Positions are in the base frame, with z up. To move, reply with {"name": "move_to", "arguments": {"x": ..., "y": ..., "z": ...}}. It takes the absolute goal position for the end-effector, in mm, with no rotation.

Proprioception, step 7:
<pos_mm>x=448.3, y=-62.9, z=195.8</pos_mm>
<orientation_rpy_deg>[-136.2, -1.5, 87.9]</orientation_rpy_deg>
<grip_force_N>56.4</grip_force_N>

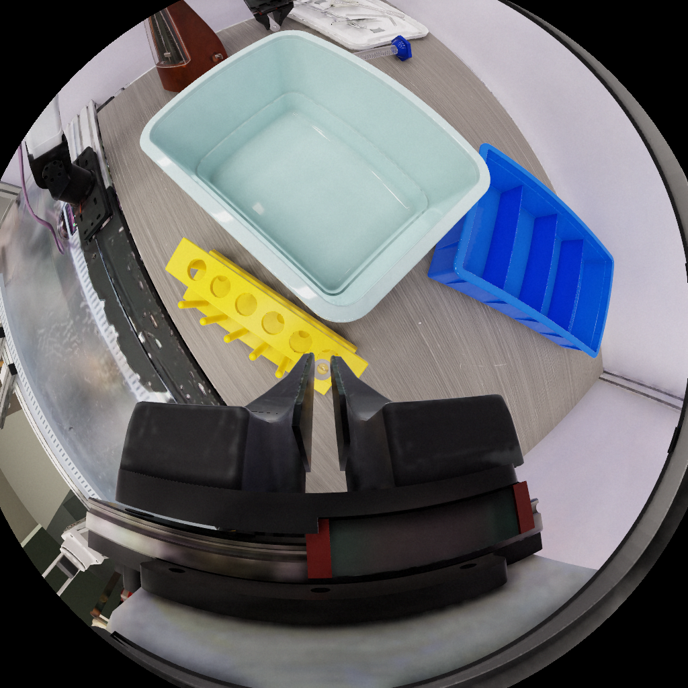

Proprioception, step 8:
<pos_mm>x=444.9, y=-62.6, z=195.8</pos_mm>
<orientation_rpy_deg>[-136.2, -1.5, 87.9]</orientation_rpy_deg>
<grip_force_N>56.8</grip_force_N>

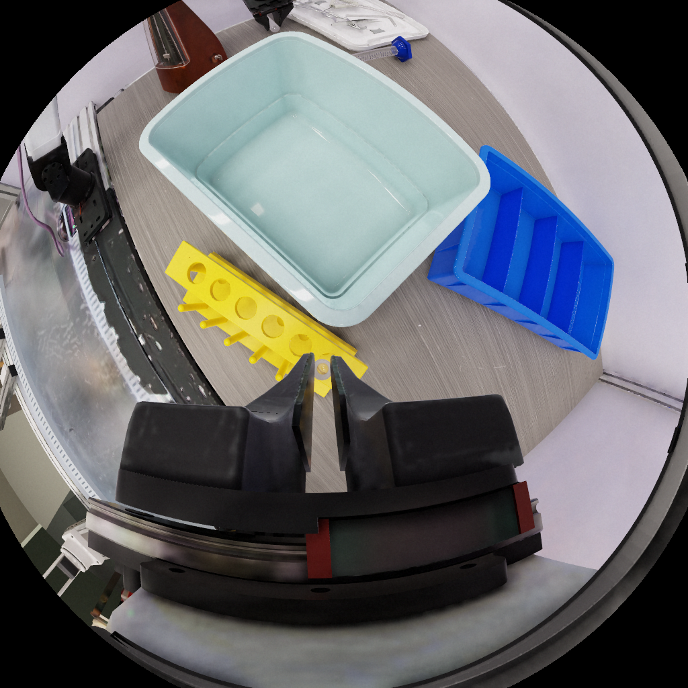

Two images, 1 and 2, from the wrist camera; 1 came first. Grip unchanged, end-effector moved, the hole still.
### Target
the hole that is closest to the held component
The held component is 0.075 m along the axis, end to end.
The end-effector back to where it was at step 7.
{"name": "move_to", "arguments": {"x": 448.3, "y": -62.9, "z": 195.8}}
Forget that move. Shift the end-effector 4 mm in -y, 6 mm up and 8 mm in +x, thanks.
{"name": "move_to", "arguments": {"x": 452.9, "y": -66.6, "z": 201.8}}
